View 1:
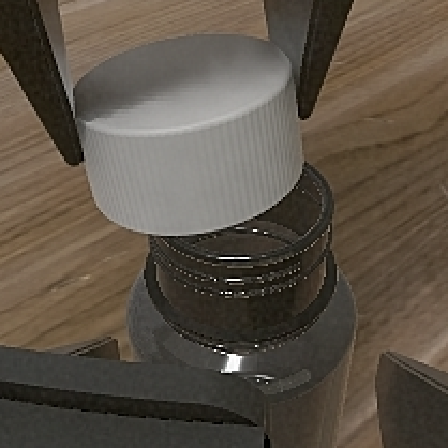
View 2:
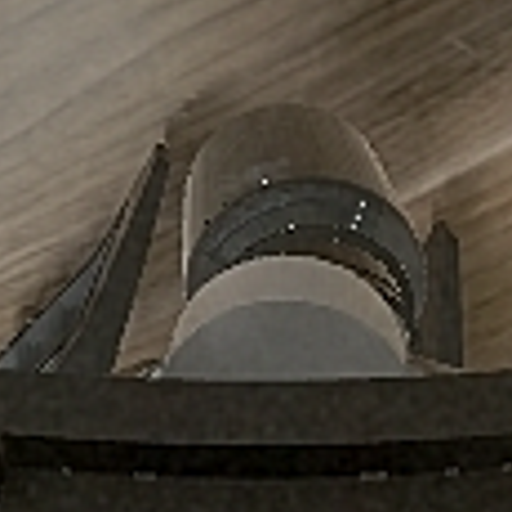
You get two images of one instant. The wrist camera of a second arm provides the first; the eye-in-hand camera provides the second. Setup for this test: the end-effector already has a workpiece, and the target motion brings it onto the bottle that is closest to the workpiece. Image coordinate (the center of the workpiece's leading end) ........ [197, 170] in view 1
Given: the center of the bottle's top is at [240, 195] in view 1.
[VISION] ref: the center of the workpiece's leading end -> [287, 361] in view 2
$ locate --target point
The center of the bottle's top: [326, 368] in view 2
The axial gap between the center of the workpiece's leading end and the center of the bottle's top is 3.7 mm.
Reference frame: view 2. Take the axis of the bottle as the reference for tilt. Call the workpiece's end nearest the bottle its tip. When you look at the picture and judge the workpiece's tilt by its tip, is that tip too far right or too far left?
The tip is too far right.
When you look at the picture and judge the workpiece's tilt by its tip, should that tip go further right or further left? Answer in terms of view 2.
The tip should go further left.
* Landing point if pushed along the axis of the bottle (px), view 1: [198, 187]
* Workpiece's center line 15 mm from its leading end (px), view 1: [182, 94]
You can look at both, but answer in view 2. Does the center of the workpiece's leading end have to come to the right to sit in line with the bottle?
Yes
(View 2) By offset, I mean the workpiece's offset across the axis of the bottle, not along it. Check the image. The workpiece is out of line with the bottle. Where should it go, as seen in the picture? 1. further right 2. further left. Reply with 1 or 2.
1
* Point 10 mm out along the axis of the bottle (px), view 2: [334, 401]
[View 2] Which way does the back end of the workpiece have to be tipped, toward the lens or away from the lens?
Away from the lens
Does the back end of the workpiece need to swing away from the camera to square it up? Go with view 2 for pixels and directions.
Yes
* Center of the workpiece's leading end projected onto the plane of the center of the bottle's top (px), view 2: [285, 350]
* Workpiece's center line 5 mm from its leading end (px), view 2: [286, 375]
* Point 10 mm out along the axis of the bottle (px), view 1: [239, 147]
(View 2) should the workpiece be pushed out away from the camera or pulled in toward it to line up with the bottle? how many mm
pushed out away from the camera, 5.2 mm
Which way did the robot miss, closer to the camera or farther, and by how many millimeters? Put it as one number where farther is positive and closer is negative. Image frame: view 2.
-5.2 mm
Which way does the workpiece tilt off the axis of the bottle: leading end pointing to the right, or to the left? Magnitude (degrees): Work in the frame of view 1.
Right, 8°
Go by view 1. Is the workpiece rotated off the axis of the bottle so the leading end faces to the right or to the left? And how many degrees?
Right, 8°
